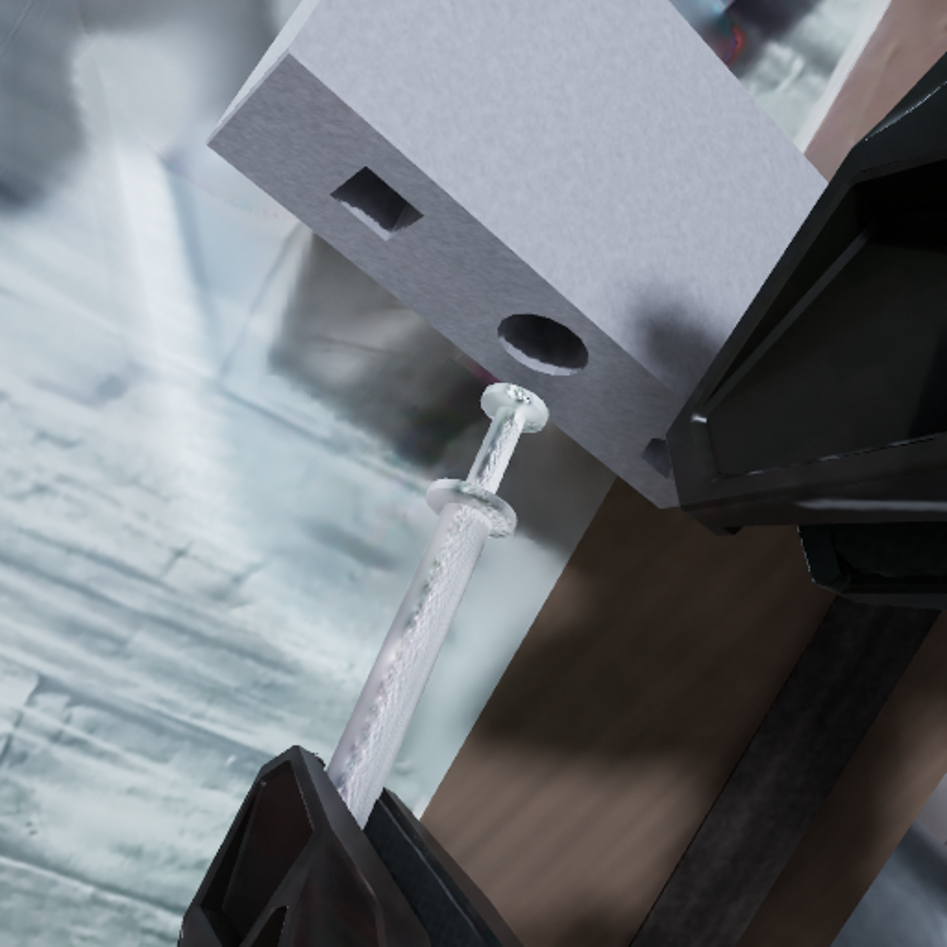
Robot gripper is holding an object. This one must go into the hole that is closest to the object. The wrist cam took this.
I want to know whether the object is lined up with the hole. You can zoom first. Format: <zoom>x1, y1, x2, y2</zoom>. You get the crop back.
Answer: <zoom>350, 210, 880, 740</zoom>
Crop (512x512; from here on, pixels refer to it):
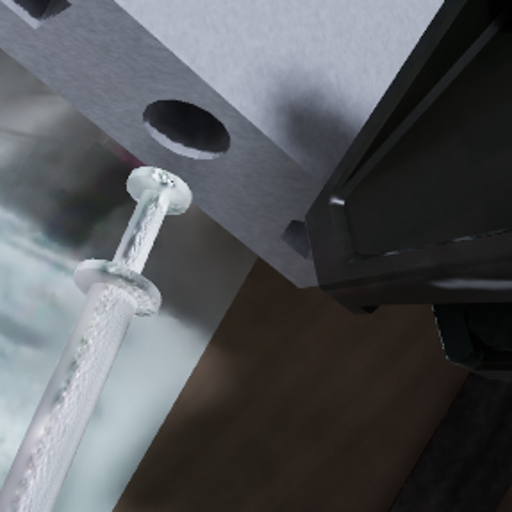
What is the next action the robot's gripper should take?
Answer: Move the object 3.9 mm to the near side. Then push it straight in.
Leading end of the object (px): (160, 187)
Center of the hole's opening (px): (186, 130)
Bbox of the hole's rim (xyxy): [143, 99, 230, 159]
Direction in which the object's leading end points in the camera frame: [0.36, -0.83, 0.43]
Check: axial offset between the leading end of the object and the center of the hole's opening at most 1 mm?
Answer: No
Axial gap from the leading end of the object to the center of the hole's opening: 8.4 mm
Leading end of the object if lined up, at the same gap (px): (166, 175)
